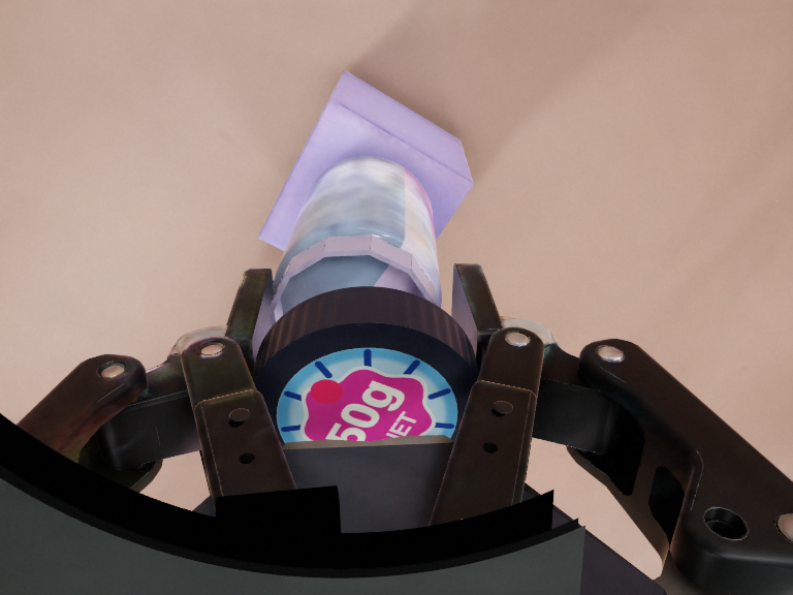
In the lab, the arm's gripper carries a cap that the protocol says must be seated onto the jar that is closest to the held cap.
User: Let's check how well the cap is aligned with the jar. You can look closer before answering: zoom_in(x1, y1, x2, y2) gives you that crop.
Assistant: zoom_in(220, 180, 530, 490)
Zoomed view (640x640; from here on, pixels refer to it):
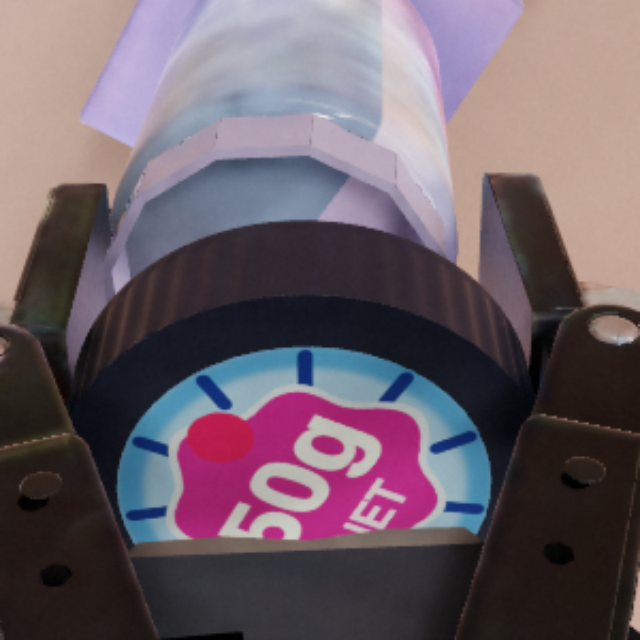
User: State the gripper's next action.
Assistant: Swing the cap's back end 3.6° to the left and 3.9° toward the viewer, pivoting on its leading end. Move the cap 4.5 mm to the left and 0.7 mm away from the viewer. Then push it straight on.
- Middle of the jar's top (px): x=277, y=301
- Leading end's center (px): x=303, y=410
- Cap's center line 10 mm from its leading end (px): x=303, y=471
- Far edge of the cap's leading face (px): x=283, y=568
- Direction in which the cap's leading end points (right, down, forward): [-0.04, -0.55, 0.83]
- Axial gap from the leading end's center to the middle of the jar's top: 23.7 mm
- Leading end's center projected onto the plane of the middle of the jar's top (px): x=312, y=301
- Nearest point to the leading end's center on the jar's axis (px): x=263, y=410
